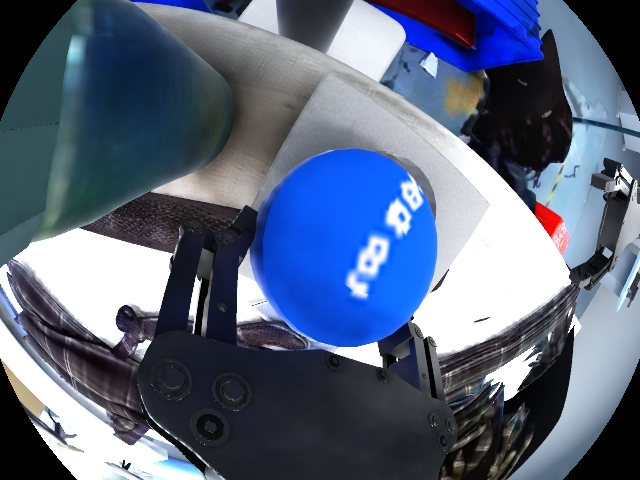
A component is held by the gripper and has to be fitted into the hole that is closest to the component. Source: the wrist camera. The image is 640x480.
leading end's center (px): (333, 248)
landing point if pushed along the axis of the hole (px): (326, 230)
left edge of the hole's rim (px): (303, 226)
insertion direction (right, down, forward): [-0.13, -0.41, 0.90]
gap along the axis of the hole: 21 mm
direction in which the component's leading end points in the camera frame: [-0.35, -0.01, 0.94]

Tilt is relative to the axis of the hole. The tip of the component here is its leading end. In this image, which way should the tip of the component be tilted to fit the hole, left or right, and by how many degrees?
Right, 14.0 degrees

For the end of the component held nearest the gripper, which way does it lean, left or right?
right
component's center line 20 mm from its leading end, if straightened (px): (343, 272)

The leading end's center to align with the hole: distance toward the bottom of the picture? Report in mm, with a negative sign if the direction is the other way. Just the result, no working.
-3

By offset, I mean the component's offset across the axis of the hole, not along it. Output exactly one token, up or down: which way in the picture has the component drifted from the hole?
down
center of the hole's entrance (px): (375, 223)

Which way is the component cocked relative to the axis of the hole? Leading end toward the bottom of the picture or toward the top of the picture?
down
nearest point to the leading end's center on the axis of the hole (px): (390, 238)
